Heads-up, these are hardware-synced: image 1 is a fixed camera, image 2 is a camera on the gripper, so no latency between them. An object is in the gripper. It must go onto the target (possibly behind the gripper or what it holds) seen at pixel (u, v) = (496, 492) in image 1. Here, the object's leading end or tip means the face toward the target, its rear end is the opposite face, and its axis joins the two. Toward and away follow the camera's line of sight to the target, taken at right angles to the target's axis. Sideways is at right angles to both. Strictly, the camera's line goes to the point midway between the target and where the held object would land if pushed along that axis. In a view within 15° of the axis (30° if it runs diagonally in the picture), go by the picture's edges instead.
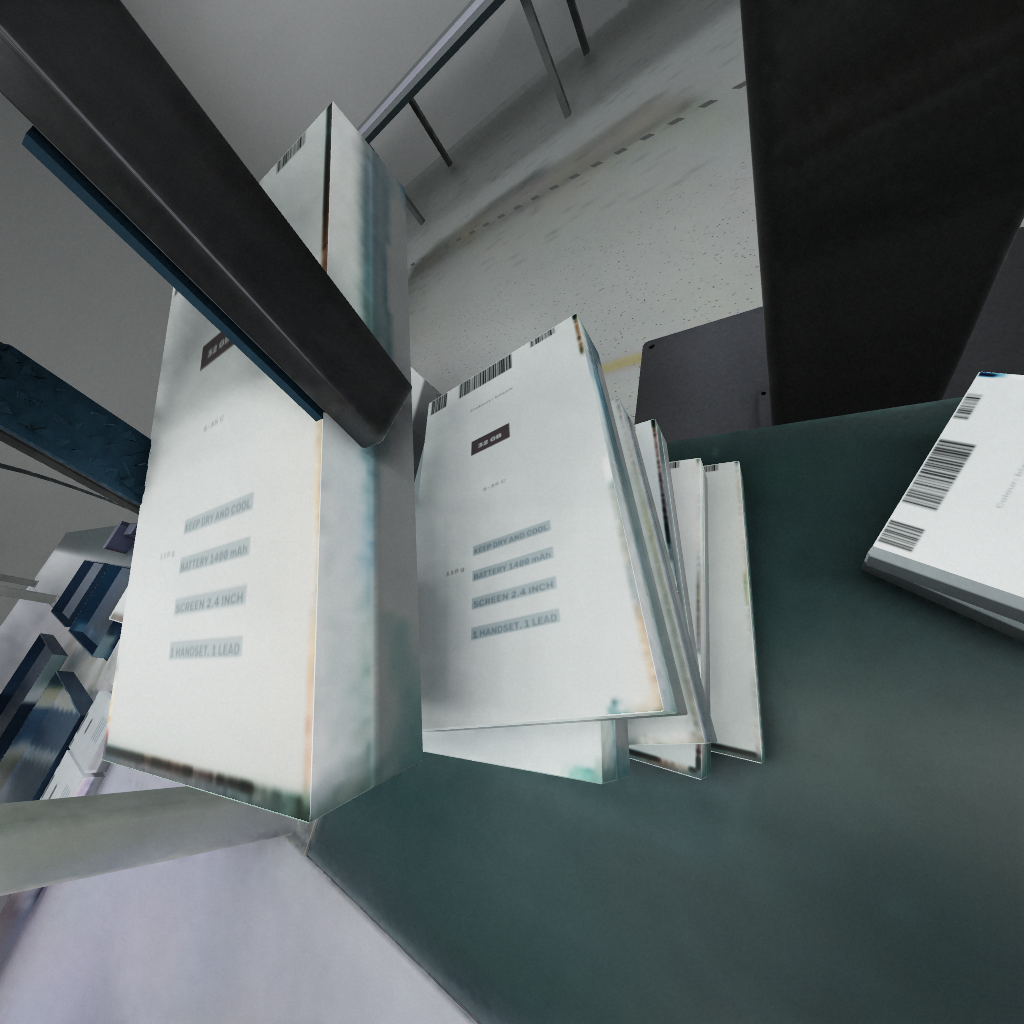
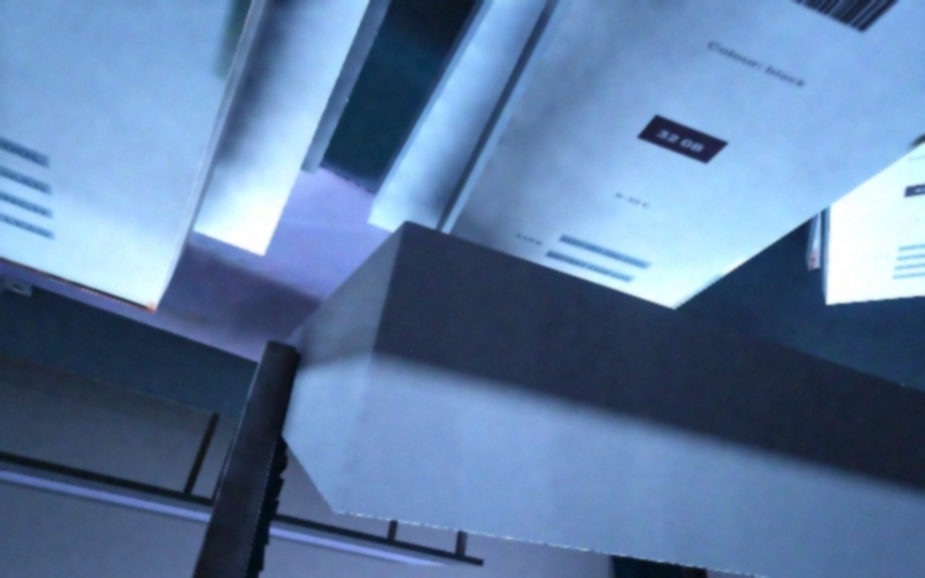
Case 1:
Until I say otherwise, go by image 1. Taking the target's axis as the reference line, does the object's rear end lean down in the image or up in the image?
Down
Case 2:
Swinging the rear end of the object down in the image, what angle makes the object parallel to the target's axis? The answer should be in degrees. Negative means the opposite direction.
-11
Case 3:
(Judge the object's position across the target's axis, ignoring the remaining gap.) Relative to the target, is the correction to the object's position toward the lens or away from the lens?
Toward the lens
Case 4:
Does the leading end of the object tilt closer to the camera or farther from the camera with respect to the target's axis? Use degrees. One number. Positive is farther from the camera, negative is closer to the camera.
12
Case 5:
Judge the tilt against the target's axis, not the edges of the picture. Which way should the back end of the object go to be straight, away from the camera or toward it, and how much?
Away from the camera, 12 degrees.
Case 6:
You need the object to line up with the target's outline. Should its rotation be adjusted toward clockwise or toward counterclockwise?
It should be adjusted toward counterclockwise.
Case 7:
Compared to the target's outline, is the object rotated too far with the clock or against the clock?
with
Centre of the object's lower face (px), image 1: x=306, y=463
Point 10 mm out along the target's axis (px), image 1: x=480, y=479
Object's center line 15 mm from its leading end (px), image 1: x=253, y=448
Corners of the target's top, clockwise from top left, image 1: x=427, y=402, x=577, y=311, x=666, y=713, x=389, y=733
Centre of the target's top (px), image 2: x=628, y=211
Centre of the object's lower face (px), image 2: x=494, y=363
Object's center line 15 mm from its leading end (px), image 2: x=481, y=427
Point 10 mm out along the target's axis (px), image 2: x=629, y=239
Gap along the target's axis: 54.1 mm
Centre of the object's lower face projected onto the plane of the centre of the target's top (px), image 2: x=515, y=188
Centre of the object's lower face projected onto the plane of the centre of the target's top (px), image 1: x=431, y=531
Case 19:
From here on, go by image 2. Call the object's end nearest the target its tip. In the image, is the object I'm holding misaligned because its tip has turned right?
Yes
